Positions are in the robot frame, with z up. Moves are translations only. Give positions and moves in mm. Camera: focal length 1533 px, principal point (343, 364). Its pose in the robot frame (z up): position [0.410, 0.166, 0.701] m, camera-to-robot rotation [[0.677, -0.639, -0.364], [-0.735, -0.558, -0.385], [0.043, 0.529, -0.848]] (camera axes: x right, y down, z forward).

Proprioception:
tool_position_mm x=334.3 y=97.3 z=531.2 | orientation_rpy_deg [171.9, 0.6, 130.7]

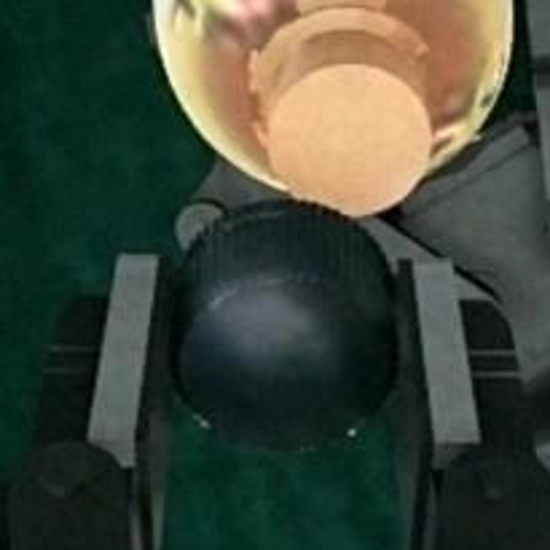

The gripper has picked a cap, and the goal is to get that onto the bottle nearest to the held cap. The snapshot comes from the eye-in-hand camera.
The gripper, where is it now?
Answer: x=334.3 y=97.3 z=531.2
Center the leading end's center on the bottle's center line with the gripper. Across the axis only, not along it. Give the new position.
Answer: x=346.7 y=94.7 z=531.2
